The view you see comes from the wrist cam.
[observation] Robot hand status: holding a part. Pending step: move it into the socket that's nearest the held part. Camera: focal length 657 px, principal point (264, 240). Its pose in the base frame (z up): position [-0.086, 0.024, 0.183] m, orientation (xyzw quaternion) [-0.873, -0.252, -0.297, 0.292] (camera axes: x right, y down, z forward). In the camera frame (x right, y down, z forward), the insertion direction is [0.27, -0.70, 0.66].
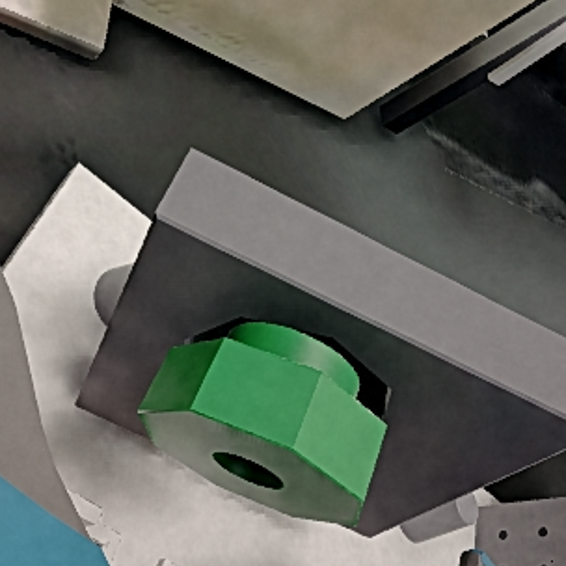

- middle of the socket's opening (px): (283, 387)
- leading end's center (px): (292, 361)
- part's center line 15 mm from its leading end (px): (264, 430)
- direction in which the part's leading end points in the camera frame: [0.38, -0.76, 0.53]
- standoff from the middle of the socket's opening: 4.4 mm
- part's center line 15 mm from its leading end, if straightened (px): (273, 428)
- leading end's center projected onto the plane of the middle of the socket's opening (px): (297, 344)
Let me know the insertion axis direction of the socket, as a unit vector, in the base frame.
[0.00, 1.00, 0.00]
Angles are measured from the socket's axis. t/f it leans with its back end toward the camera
false
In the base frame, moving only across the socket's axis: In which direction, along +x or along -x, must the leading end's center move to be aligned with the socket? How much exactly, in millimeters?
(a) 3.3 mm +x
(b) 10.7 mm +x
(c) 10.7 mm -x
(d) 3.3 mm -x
b
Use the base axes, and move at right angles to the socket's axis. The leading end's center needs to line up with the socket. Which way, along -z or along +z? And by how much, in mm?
14.9 mm -z
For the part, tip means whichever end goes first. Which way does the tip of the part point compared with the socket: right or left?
Right
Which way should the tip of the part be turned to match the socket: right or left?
Left
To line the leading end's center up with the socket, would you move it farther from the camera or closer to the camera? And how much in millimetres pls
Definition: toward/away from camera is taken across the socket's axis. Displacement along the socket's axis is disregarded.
18.3 mm farther
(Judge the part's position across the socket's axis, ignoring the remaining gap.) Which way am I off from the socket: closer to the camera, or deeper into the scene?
Closer to the camera.
